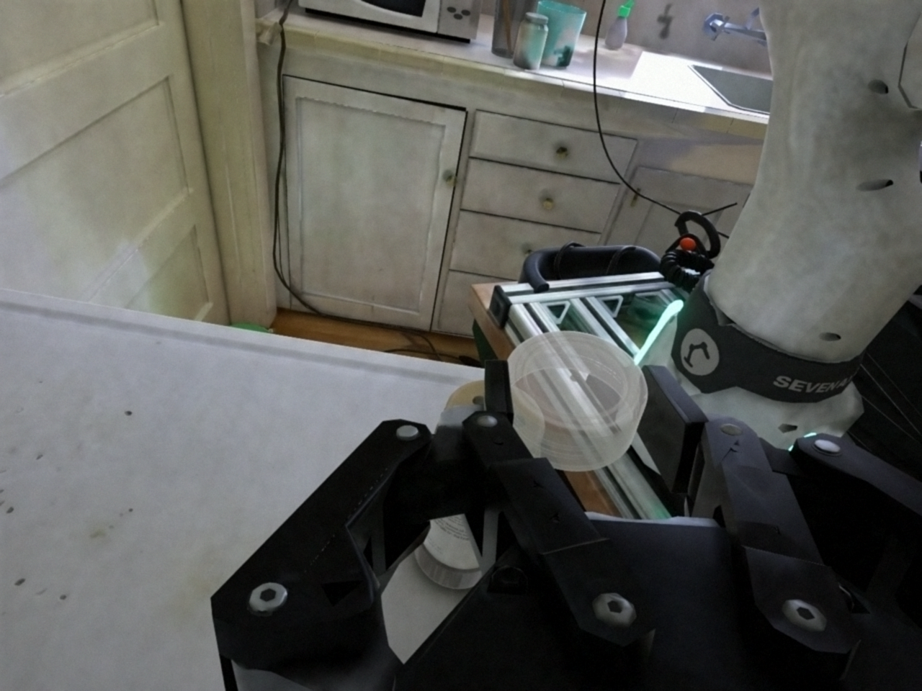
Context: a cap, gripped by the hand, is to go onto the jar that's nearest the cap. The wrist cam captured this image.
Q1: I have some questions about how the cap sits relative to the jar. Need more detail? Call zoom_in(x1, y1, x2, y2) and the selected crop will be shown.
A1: zoom_in(410, 340, 760, 690)
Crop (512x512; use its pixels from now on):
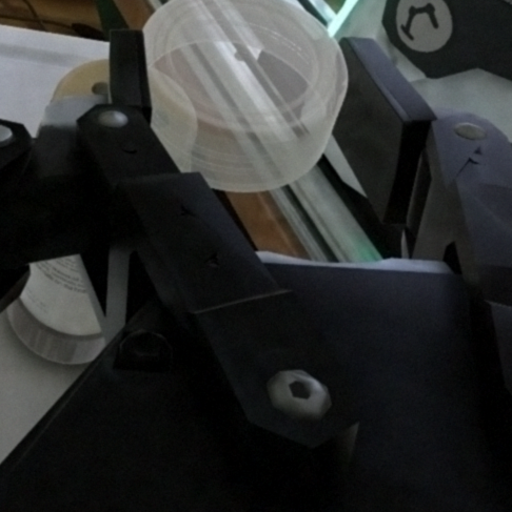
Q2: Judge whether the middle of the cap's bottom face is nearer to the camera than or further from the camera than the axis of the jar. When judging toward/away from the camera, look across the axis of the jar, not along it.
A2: nearer
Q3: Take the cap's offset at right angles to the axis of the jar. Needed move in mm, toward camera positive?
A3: -13 mm
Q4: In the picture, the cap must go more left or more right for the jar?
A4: More left
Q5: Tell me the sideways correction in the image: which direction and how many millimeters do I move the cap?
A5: Left, 23 mm
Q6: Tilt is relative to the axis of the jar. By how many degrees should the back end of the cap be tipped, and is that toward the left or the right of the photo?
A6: 7°, toward the right.
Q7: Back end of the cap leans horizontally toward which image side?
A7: Left
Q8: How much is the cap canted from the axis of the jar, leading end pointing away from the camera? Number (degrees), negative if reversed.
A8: 5
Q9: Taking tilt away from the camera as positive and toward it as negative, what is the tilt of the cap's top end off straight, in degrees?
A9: -5°
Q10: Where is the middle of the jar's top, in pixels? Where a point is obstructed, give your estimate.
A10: (125, 109)
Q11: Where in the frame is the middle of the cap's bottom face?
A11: (228, 108)
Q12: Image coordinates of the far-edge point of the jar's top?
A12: (145, 62)
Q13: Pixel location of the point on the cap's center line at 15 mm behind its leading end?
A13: (239, 63)
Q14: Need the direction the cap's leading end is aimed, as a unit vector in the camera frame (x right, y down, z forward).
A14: [-0.01, 0.72, 0.69]
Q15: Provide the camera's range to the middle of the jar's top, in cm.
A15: 20.5 cm
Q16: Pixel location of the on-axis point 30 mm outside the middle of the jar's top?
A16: (150, 27)
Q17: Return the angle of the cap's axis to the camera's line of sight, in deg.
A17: 41 deg
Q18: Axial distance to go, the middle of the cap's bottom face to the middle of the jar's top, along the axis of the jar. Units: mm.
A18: 26 mm
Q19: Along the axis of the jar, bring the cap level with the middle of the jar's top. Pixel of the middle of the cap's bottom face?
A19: (198, 179)
